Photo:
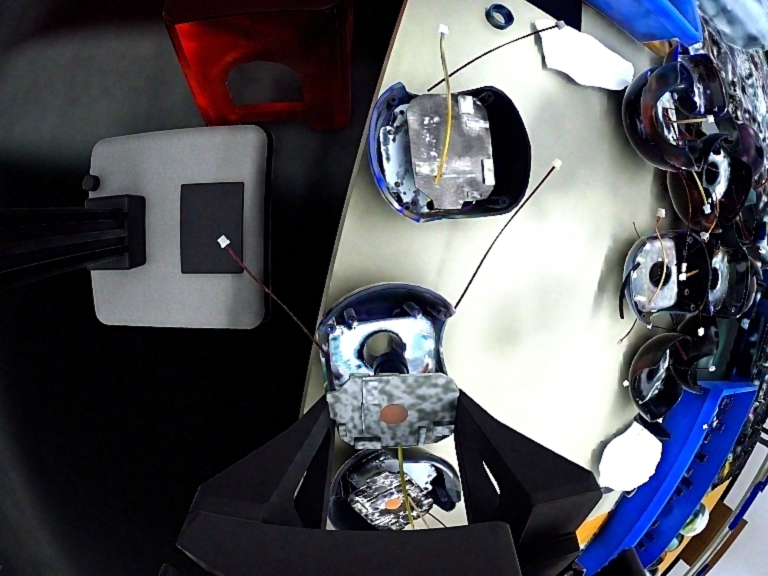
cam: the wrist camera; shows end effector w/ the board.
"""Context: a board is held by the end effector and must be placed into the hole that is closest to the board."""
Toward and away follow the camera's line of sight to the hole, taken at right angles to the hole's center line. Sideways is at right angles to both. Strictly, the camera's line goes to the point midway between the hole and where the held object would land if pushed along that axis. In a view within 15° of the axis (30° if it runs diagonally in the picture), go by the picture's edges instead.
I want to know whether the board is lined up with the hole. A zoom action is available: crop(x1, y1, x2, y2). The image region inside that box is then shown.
crop(310, 260, 500, 450)
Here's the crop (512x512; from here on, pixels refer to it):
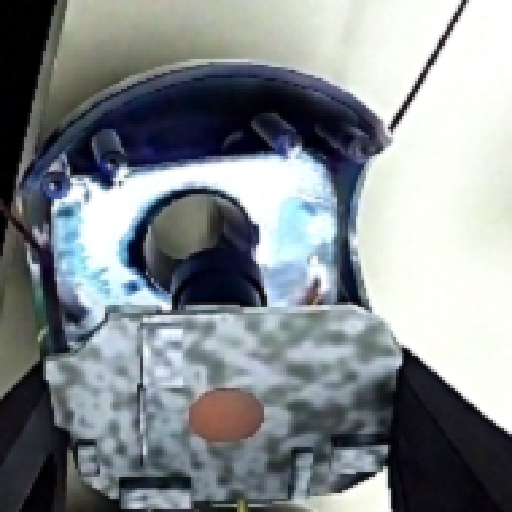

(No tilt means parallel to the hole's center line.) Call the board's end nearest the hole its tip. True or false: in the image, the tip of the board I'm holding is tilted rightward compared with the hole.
True

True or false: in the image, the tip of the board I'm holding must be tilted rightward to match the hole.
False

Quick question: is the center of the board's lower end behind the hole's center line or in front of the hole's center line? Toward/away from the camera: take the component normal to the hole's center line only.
in front

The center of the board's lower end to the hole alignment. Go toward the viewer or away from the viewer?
away

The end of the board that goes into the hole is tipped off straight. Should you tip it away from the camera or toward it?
away

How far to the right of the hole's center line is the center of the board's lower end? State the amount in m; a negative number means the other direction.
0.000

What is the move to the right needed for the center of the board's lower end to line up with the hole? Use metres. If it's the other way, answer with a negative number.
0.000
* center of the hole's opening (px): (200, 249)
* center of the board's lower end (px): (218, 283)
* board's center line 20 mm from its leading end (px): (222, 357)
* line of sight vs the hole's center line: 25°
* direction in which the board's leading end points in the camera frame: [-0.02, -0.39, 0.92]
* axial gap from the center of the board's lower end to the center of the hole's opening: 0.028 m
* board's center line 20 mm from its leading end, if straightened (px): (246, 335)
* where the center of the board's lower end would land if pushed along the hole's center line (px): (187, 227)
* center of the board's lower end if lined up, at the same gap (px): (232, 308)
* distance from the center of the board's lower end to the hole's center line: 0.006 m
